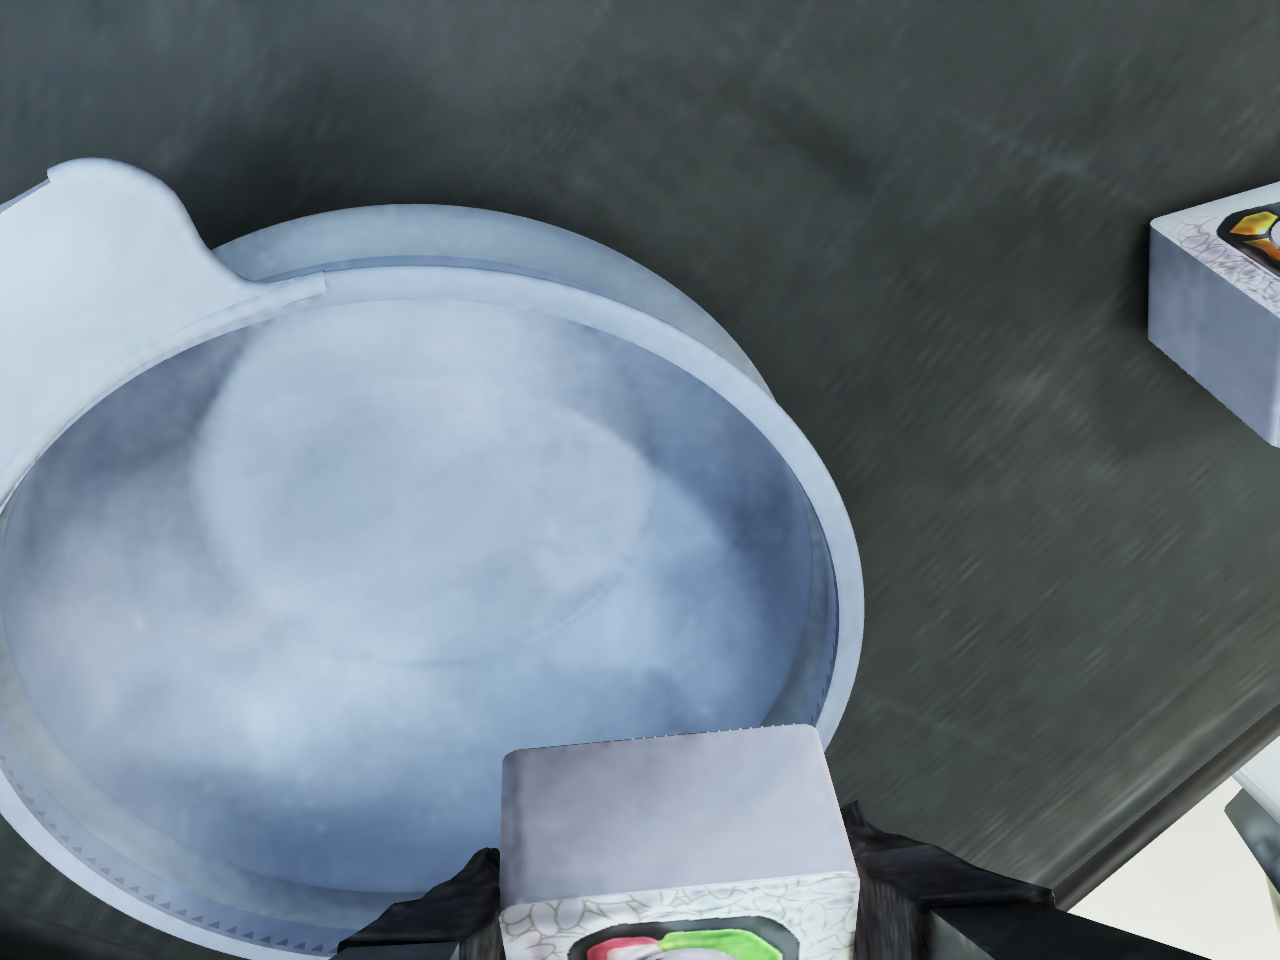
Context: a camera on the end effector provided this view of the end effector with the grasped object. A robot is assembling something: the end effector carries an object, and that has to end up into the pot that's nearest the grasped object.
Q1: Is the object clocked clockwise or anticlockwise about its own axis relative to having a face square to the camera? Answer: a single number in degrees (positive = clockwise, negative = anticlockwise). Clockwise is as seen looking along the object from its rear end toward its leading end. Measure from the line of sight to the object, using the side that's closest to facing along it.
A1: 3
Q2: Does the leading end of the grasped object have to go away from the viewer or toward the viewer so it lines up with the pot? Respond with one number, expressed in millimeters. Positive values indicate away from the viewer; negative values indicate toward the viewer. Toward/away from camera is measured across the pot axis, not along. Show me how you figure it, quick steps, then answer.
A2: Leading end at [665, 832], pot at [432, 692]
Gap along the axis ≈ 17.5 mm
Pushed straight in, it lands at [644, 735]
Its miss has a component of 71.3 px away from the viewer
Scale that way ≈ 5.21 px/mm
Offset = 71.3 / 5.21 = 13.7 mm
=> -13.7
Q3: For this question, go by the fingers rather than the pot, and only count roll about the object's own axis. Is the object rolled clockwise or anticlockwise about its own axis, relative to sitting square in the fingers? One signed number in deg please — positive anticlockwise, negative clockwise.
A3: 2
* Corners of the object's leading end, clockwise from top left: [499, 748], [818, 718], [807, 905], [530, 933]
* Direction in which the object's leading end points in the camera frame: [-0.08, -0.56, 0.83]
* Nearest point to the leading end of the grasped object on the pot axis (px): [433, 792]
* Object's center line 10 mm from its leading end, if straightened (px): [678, 897]
